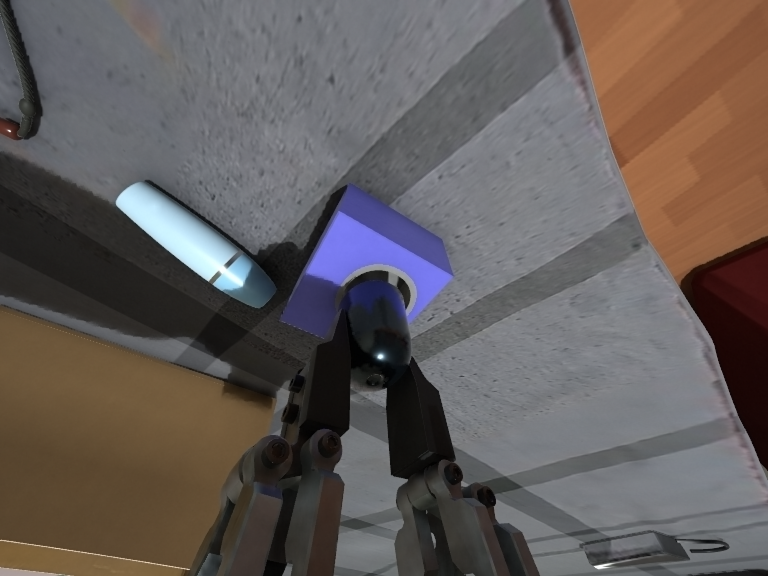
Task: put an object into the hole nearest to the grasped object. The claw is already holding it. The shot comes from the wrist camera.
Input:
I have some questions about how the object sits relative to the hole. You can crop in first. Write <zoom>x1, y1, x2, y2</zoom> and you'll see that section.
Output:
<zoom>270, 230, 440, 400</zoom>
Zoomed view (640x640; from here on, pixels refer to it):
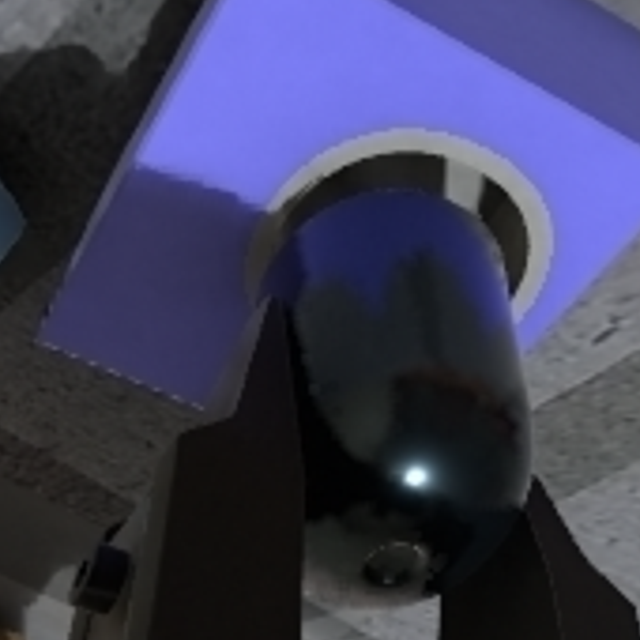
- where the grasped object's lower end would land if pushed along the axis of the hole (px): (381, 260)
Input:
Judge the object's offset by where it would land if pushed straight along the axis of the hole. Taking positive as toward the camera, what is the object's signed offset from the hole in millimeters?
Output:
+1.3 mm
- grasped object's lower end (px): (378, 297)
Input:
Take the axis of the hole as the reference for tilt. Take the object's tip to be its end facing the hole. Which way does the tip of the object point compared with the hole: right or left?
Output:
Left
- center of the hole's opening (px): (396, 268)
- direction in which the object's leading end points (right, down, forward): [-0.08, -0.61, 0.79]
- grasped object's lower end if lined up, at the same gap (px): (393, 305)
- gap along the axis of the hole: 7.8 mm
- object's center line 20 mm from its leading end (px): (384, 408)
